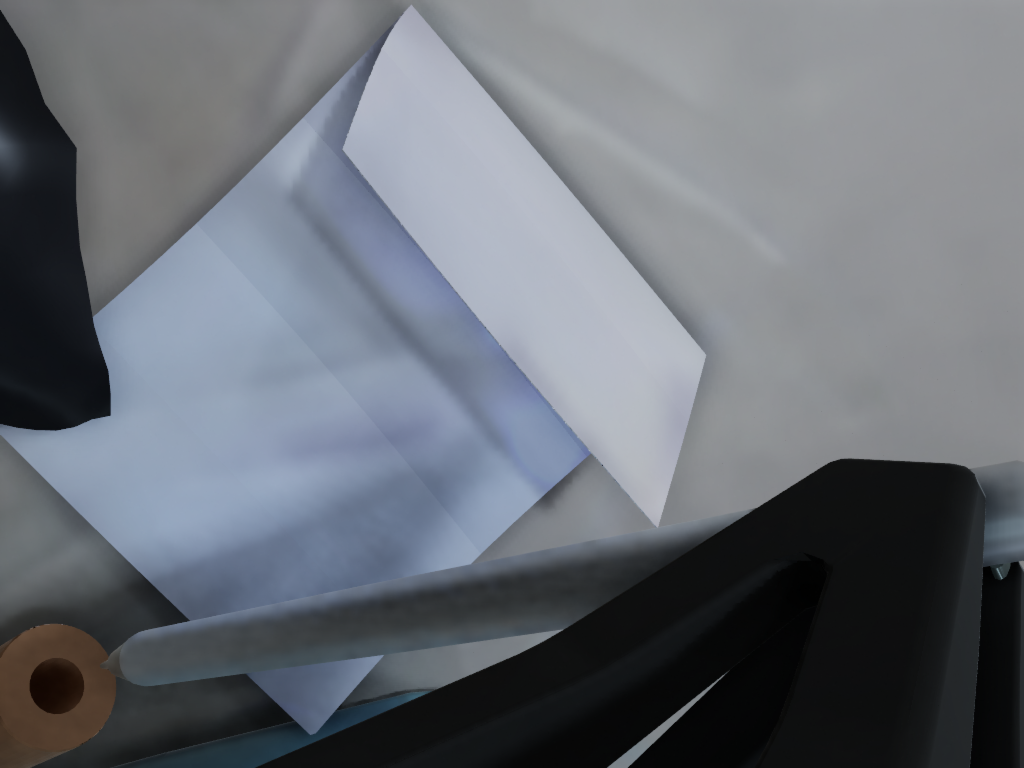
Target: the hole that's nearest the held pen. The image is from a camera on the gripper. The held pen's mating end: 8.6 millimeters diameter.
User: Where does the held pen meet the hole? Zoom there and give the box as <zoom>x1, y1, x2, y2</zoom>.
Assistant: <zoom>0, 508, 260, 768</zoom>
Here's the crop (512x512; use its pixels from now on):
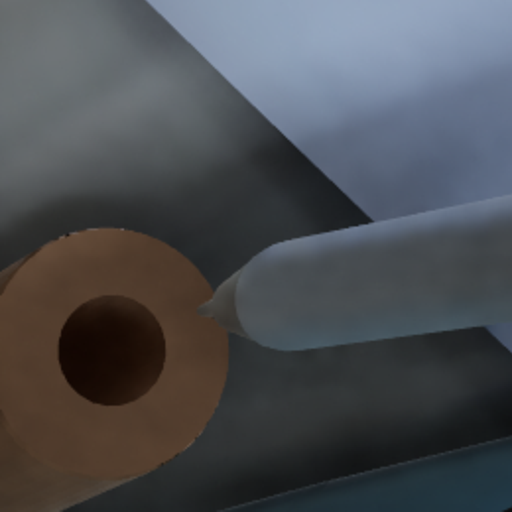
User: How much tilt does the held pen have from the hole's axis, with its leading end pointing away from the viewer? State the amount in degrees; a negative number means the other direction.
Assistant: -1
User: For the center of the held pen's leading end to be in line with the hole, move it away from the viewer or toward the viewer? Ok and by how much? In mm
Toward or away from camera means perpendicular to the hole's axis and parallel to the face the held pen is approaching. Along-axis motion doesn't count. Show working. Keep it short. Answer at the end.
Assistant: Leading end at (200, 310), hole at (112, 349)
Gap along the axis ≈ 30.8 mm
Pushed straight in, it lands at (38, 395)
Its miss has a component of 87.0 px toward the viewer
Scale that way ≈ 11.08 px/mm
Offset = 87.0 / 11.08 = 7.9 mm
=> 7.9 mm away
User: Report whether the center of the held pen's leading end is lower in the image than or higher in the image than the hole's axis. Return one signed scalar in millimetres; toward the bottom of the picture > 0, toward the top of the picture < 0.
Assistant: 0.5
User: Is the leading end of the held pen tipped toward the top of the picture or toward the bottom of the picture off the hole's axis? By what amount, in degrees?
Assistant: 10° up
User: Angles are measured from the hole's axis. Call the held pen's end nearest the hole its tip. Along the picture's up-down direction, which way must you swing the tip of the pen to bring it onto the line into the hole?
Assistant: Downward
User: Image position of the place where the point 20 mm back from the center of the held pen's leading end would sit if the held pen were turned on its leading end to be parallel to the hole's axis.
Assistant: (325, 246)
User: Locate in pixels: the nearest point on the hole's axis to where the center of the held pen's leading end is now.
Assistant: (277, 263)
